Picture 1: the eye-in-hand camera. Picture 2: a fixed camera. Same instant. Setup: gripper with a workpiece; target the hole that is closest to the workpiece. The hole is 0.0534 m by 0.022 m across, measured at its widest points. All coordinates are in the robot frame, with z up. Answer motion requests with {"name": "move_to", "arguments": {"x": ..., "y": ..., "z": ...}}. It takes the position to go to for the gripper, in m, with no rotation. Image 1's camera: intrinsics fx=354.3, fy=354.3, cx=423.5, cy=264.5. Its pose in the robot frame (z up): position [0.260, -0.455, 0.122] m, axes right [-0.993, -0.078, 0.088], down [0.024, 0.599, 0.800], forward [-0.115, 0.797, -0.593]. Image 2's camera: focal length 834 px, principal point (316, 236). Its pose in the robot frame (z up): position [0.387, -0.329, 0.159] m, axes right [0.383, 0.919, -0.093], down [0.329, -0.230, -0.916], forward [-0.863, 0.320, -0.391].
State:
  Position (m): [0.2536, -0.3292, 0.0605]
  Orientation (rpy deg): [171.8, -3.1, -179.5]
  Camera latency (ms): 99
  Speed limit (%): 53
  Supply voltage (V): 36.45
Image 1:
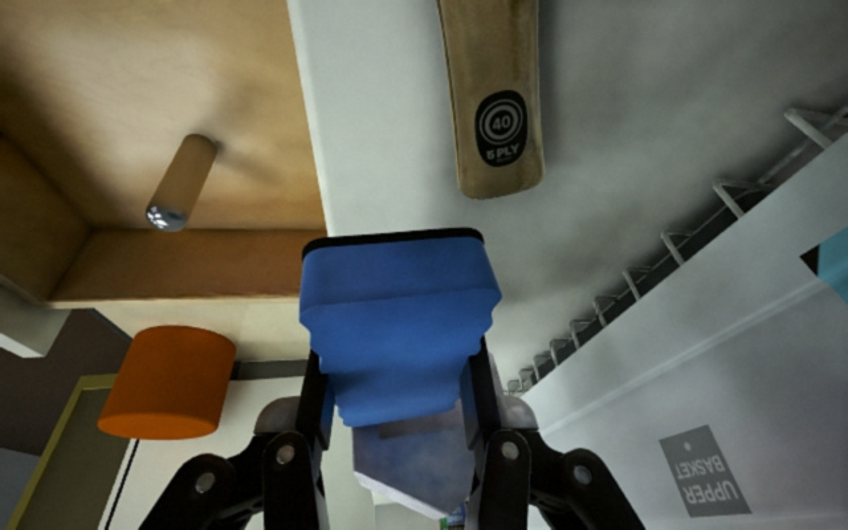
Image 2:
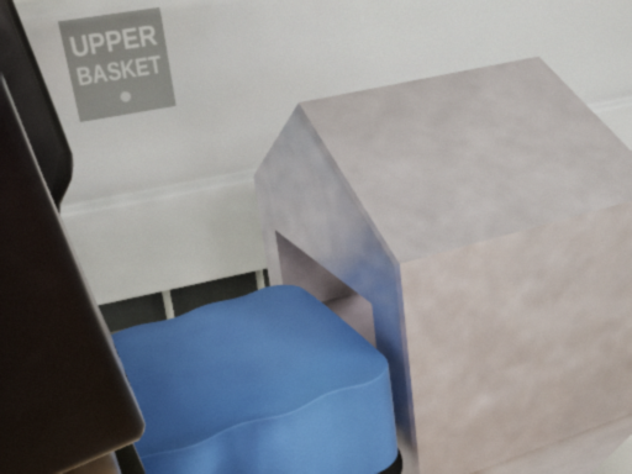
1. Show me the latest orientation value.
[171.8, -3.1, -179.5]
